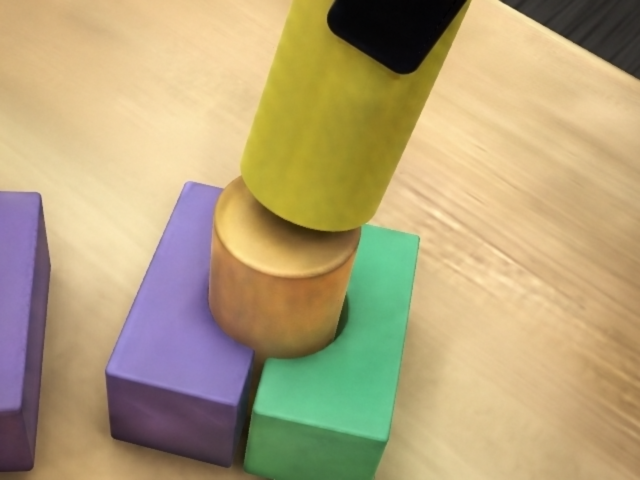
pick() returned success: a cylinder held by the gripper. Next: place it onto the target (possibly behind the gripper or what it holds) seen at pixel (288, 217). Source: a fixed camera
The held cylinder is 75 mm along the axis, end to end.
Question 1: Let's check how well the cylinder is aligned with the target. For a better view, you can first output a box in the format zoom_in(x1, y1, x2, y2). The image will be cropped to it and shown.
zoom_in(110, 0, 500, 390)
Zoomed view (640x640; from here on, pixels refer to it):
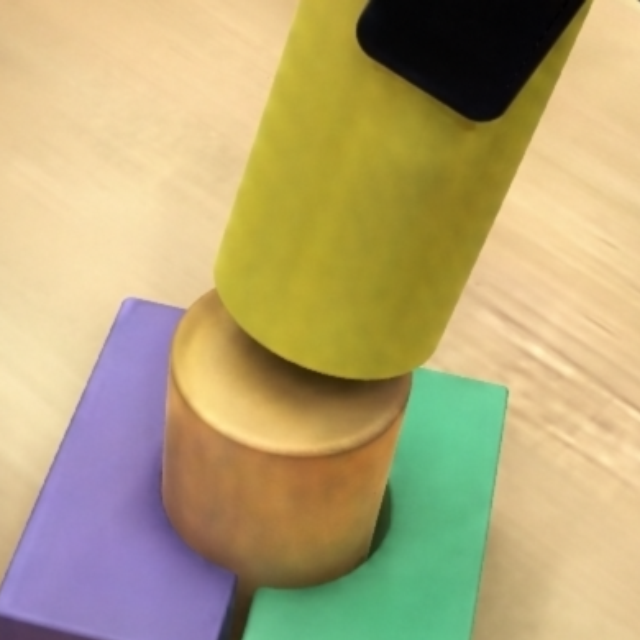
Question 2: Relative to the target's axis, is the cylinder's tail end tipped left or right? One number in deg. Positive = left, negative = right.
-10
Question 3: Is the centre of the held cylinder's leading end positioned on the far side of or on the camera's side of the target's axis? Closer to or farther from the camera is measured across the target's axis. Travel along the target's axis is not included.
far side
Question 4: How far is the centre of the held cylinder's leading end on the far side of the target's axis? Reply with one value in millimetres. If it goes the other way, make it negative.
7
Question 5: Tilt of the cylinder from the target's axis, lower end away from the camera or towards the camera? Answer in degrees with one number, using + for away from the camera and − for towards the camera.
-11
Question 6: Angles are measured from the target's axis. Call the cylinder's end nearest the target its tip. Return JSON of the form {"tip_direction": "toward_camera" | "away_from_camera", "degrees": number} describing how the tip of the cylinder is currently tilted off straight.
{"tip_direction": "toward_camera", "degrees": 11}
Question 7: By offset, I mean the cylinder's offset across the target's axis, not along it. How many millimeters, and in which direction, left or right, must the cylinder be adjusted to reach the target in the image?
4 mm, left
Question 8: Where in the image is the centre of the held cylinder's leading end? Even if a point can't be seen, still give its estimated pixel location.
[327, 300]
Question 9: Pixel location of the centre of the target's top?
[293, 357]
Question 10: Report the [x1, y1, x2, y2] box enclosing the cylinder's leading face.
[212, 225, 439, 382]
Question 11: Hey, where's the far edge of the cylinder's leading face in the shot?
[334, 233]
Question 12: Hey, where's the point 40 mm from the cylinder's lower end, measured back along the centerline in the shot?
[410, 91]
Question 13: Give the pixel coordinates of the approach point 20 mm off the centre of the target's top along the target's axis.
[306, 272]
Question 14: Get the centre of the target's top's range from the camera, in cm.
25.9 cm
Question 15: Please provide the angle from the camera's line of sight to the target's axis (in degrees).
41°
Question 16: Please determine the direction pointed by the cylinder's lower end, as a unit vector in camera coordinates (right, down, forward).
[-0.31, 0.72, 0.62]
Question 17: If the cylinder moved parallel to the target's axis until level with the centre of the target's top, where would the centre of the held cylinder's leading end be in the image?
[322, 330]
